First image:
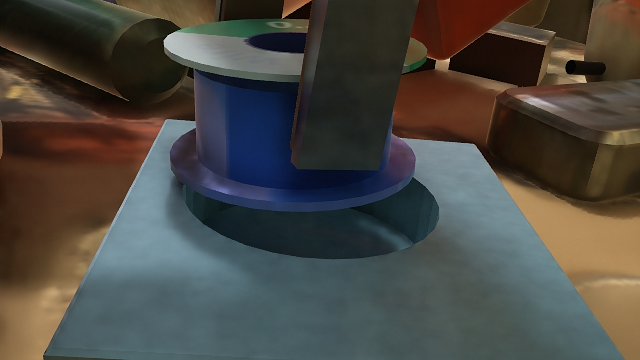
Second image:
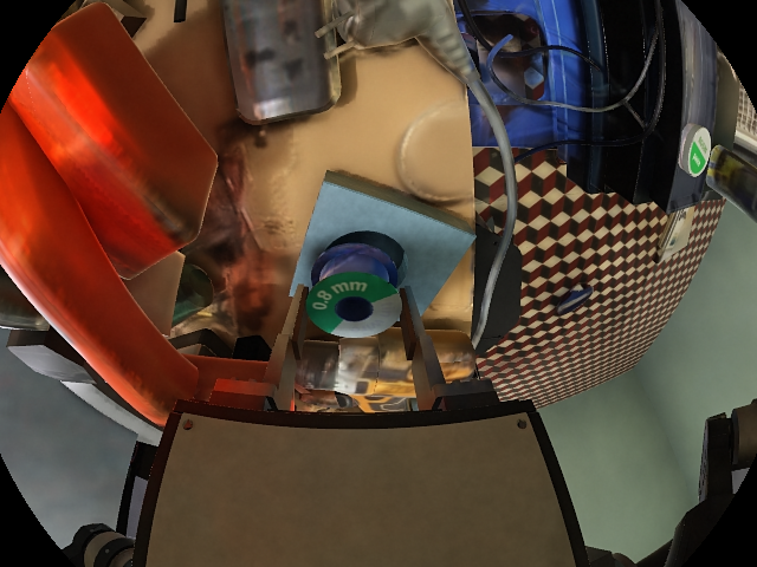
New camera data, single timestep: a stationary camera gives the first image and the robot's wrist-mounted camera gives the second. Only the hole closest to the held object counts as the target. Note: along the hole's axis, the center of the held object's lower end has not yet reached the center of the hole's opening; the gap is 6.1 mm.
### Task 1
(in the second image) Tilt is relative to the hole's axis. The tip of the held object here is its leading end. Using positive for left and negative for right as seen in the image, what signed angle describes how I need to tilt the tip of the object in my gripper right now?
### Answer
2°
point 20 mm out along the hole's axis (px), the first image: [321, 110]
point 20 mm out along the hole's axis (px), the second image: [365, 289]
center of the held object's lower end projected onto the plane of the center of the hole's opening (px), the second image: [354, 272]
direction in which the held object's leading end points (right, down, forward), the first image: [-0.04, 0.92, 0.40]
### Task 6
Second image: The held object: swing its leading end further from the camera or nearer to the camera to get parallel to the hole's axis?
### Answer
further
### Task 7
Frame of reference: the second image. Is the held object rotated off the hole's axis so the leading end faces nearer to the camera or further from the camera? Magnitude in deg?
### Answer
nearer, 3 deg
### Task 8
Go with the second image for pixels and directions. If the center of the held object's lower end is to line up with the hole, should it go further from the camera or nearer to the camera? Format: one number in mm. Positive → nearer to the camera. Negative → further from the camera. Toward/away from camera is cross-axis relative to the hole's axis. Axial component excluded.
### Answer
2.4
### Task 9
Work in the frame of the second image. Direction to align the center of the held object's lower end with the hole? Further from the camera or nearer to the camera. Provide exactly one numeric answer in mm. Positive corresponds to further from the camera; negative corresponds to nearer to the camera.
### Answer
-2.4
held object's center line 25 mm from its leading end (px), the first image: [296, 51]
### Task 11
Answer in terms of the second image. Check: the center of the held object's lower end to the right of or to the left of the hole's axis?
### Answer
left
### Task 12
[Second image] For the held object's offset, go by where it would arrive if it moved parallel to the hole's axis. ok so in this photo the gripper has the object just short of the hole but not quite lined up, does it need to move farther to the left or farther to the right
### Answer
farther to the right
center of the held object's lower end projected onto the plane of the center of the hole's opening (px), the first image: [291, 181]
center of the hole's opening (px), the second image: [364, 269]
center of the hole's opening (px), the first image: [312, 192]
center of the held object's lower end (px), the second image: [354, 278]
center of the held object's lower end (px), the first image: [293, 158]
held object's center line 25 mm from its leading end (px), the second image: [353, 306]
